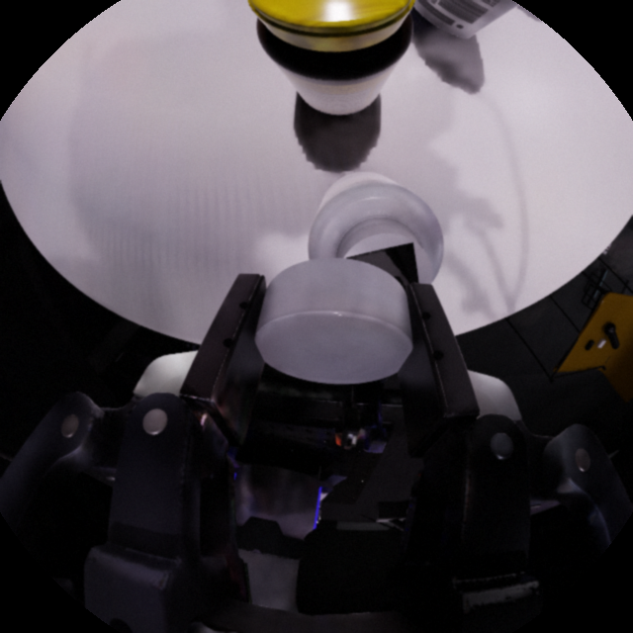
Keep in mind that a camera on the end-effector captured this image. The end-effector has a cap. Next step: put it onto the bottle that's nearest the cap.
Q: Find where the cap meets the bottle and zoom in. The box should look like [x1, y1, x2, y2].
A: [170, 170, 450, 450]
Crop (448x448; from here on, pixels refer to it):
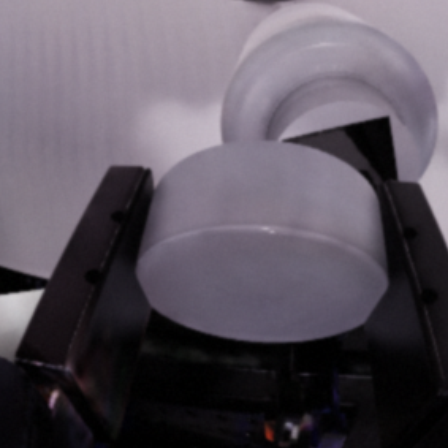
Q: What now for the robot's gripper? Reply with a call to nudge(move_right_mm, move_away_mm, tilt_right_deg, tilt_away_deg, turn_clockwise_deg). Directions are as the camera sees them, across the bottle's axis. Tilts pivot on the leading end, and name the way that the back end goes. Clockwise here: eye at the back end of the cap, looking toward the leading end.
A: nudge(15.8, 0.2, 4, -20, 0)
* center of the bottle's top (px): (345, 175)
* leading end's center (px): (265, 224)
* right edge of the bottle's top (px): (420, 167)
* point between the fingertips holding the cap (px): (264, 219)
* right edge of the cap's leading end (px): (380, 219)
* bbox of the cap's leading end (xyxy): [151, 140, 380, 278]
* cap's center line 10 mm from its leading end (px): (262, 276)
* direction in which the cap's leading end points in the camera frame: [0.09, -0.83, 0.55]
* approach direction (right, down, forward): [0.09, -0.58, 0.81]
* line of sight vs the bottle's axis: 29°
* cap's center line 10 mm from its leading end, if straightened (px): (263, 262)
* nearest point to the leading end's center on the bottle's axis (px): (357, 215)
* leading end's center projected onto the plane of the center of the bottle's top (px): (267, 183)
